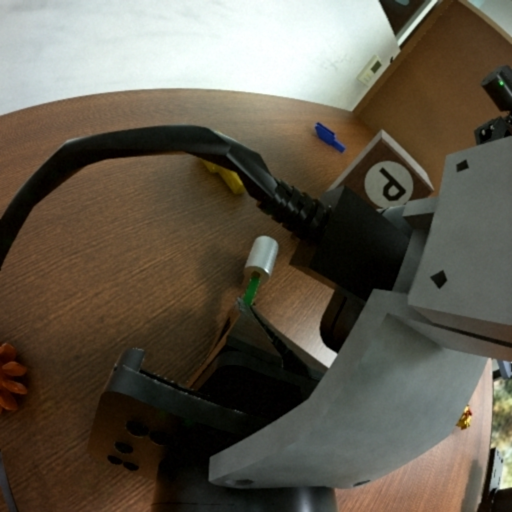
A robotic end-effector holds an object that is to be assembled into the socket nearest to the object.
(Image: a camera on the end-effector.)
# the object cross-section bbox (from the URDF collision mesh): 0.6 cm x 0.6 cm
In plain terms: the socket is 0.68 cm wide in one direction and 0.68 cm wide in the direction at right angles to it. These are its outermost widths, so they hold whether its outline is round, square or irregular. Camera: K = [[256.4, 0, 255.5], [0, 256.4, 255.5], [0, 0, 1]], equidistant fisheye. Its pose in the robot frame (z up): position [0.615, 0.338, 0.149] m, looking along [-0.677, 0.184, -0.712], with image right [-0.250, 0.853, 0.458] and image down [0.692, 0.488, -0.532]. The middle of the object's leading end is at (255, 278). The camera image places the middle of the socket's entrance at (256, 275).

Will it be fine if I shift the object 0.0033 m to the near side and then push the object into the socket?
Not yet. Tilt the object's tail end 5 deg to the near side, pivoting on its leading end. Twist it 12 deg clockwise, as seen from its tail end. Then make that move, and guide it straight in.
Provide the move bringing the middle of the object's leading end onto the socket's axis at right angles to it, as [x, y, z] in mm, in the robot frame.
[0.0, -1.2, 3.1]
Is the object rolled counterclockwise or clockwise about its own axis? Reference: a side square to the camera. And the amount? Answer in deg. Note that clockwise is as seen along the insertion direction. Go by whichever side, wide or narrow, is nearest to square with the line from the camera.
Hard to tell from this view: probably between 29 deg clockwise and 13 deg counterclockwise. I'd look again from closer, or from another side.
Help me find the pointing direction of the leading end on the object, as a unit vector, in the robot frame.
[-1.00, 0.00, 0.09]
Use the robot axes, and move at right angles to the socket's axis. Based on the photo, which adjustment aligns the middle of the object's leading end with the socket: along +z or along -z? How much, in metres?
+z, 0.0031 m
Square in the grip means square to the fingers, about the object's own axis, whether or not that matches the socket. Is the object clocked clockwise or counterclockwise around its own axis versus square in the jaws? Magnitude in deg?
Can't tell exactly from this view: somewhere between 18 deg clockwise and 24 deg counterclockwise. A closer look or another angle would help.
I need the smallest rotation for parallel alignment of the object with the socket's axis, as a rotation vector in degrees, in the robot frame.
[0, -5, 0]
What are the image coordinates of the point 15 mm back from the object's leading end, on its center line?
(248, 296)
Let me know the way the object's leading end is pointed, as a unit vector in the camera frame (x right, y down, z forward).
[0.29, -0.74, 0.61]
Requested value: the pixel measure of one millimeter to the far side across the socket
0.9
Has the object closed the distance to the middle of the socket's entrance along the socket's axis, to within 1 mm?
Yes
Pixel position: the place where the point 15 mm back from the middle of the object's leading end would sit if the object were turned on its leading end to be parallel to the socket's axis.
(249, 295)
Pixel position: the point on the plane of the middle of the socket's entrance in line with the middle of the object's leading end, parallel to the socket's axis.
(255, 278)
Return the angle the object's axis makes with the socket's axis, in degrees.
5 deg
